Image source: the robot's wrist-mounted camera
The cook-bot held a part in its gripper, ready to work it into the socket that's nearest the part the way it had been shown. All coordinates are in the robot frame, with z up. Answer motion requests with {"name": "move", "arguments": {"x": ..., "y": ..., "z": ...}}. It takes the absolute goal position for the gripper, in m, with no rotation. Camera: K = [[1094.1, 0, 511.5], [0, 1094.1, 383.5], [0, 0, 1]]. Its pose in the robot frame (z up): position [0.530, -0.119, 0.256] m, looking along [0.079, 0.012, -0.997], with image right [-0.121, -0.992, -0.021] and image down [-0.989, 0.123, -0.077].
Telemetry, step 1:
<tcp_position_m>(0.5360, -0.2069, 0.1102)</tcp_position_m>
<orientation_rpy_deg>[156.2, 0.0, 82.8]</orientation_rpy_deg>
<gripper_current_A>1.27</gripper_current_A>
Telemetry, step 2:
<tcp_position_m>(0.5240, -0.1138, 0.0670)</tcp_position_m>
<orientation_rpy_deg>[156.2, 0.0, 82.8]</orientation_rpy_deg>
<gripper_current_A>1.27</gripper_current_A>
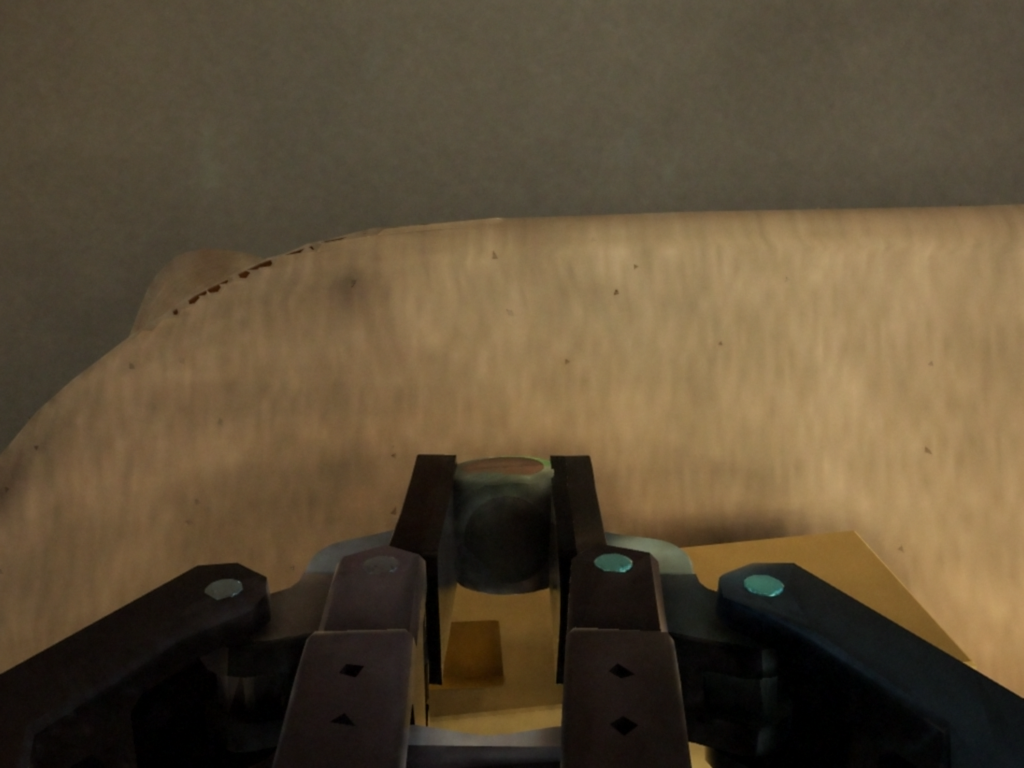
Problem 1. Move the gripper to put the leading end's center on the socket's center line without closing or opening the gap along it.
{"name": "move", "arguments": {"x": 0.5252, "y": -0.1001, "z": 0.0650}}
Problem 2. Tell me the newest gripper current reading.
1.27 A
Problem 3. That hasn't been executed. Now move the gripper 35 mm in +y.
{"name": "move", "arguments": {"x": 0.5240, "y": -0.0788, "z": 0.0670}}
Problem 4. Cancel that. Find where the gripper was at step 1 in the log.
(0.5360, -0.2069, 0.1102)
